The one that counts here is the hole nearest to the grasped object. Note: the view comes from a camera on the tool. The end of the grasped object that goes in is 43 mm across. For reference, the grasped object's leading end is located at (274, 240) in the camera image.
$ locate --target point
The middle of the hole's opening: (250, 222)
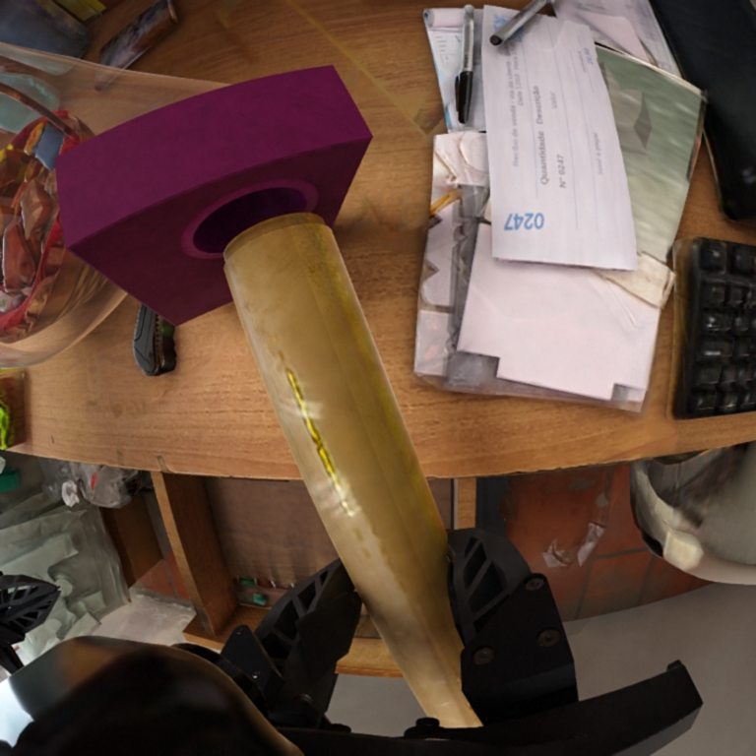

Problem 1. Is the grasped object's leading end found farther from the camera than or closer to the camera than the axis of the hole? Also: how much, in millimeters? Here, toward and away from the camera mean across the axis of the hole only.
Farther, 5.5 mm

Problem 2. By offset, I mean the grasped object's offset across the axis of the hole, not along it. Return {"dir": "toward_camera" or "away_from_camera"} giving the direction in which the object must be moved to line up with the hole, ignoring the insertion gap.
{"dir": "toward_camera"}

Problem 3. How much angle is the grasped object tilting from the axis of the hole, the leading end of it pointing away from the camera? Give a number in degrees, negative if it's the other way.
1

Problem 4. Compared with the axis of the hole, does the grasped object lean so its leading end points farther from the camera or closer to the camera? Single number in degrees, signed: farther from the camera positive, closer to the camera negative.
1

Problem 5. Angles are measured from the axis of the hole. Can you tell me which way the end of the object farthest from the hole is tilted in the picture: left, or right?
Left

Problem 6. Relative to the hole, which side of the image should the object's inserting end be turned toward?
Left

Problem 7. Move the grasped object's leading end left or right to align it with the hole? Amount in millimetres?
Left, 5.8 mm

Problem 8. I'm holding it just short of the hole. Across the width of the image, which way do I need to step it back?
To the left.

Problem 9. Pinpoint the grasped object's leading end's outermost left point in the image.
(225, 259)

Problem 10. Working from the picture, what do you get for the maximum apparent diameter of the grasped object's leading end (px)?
106 px

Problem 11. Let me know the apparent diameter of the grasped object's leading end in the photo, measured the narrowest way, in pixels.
38 px

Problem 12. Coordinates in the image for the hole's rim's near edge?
(239, 197)

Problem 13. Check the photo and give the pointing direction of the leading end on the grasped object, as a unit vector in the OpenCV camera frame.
[-0.36, -0.93, -0.06]

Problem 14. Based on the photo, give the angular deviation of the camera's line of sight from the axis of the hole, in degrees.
66°

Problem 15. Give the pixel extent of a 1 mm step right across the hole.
2.7

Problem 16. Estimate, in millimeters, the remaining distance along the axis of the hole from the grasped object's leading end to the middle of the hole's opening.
8.3 mm

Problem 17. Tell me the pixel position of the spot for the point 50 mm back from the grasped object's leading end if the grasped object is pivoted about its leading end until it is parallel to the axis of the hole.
(324, 360)
